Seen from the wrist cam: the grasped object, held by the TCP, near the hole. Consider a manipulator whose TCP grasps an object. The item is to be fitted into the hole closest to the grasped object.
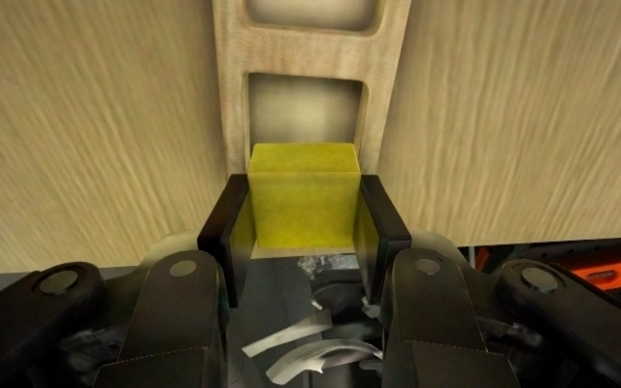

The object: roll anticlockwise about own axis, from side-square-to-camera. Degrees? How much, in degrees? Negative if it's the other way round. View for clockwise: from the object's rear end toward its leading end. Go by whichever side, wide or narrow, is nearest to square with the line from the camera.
-0.2
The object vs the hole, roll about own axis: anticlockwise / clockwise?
Anticlockwise
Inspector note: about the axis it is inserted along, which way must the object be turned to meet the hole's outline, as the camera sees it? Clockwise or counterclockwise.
clockwise
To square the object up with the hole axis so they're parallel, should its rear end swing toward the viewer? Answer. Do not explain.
Yes
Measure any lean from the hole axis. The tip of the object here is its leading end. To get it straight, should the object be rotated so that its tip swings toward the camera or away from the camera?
Away from the camera
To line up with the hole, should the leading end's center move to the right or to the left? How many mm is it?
Left, 0.2 mm
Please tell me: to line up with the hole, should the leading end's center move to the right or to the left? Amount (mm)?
Left, 0.2 mm
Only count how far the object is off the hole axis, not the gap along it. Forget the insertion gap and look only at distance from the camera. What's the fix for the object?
Move it toward the camera.
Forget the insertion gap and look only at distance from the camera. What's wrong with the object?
Too far from the camera.
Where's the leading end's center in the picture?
(304, 181)
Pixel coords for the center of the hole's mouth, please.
(303, 135)
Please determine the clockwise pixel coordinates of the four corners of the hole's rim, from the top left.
(241, 70), (373, 81), (353, 188), (245, 181)
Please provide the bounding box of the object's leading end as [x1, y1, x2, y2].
[254, 141, 353, 214]
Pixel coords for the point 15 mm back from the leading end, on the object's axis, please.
(304, 210)
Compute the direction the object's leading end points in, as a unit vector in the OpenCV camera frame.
[-0.02, -0.63, 0.78]
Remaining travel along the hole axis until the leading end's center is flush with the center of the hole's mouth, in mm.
6.2 mm
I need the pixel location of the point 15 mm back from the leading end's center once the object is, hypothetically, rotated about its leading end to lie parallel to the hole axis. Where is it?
(304, 206)
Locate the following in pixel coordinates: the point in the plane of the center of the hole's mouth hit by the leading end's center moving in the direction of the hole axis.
(304, 172)
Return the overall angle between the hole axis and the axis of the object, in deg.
5.9°
